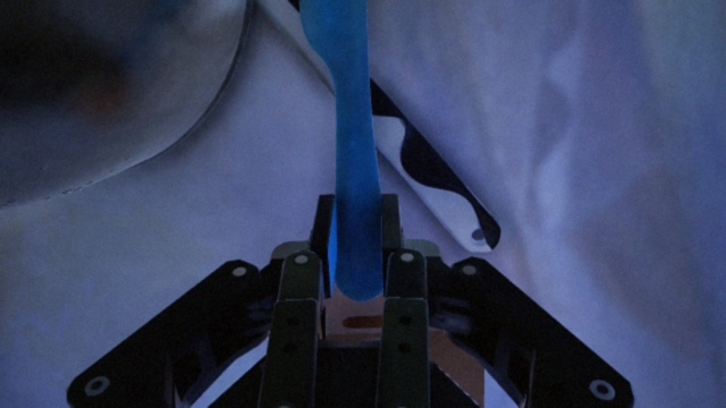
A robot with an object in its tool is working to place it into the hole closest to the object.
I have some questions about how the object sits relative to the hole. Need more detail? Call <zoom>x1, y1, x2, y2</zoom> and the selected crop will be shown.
<zoom>230, 110, 480, 360</zoom>
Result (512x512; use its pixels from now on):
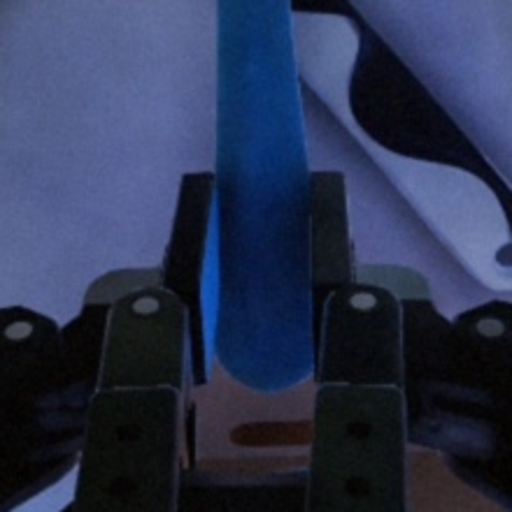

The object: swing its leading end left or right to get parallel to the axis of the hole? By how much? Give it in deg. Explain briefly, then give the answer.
Leading end at [270, 391]
50 mm back along its center line: [259, 151]
If it were straight, that would be at [254, 153]
The difference has a component of 5.5 px right
At about 5.26 px/mm, that's 5.5 / 5.26 = 1.0 mm
Its tail end leans asin(1.0 / 50) = 1° that way, so its leading end points left
Final answer: right, 1°

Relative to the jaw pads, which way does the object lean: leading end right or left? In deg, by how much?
right, 2°

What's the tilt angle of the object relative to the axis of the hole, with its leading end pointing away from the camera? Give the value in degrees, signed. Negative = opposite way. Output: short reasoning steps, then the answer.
Leading end at [270, 391]
50 mm back along its center line: [259, 151]
If it were straight, that would be at [254, 153]
The difference has a component of 2.3 px away from the camera
At about 1.24 px/mm, that's 2.3 / 1.24 = 1.9 mm
Its tail end leans asin(1.9 / 50) = 2° that way, so its leading end points towards the camera
Final answer: -2

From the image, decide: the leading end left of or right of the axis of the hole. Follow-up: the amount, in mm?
left, 3.2 mm
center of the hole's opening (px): [288, 433]
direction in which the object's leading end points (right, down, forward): [0.04, 0.97, 0.24]
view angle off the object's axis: 65°
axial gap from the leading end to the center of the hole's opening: 9.2 mm
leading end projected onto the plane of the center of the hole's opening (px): [273, 432]
